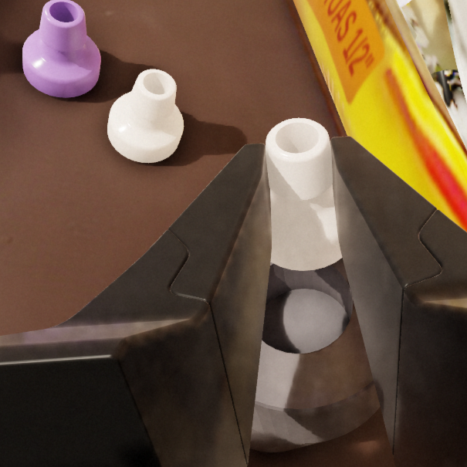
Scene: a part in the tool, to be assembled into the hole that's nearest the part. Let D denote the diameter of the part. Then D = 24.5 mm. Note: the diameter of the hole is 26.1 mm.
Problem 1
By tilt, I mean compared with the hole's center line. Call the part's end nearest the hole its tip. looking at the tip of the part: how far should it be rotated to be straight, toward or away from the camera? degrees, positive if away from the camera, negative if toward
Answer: +1.7°

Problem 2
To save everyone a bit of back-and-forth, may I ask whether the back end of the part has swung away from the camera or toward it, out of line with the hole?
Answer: Away

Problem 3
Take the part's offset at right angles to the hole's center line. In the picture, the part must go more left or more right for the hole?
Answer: More left

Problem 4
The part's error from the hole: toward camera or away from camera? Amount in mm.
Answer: Away from camera, 8.6 mm.

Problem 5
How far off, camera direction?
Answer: 8.6 mm too far from the camera.

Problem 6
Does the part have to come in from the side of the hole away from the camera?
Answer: Yes
